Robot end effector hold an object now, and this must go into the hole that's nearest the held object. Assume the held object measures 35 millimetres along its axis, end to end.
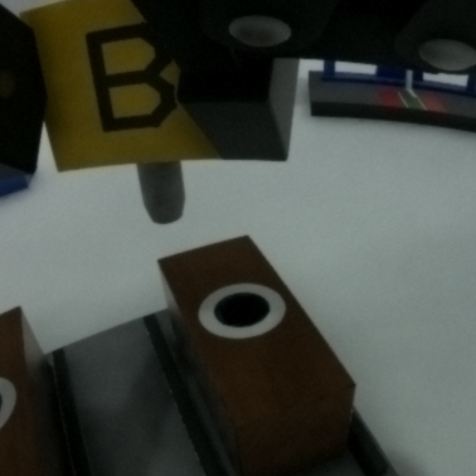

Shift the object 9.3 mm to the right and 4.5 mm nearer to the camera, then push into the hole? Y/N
Yes. It's already straight, so go ahead.
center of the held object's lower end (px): (167, 217)
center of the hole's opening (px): (241, 309)
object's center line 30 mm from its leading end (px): (139, 19)
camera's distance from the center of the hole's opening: 8.3 cm
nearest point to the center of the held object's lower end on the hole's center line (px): (234, 222)
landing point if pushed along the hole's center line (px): (183, 302)
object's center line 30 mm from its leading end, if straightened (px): (135, 20)
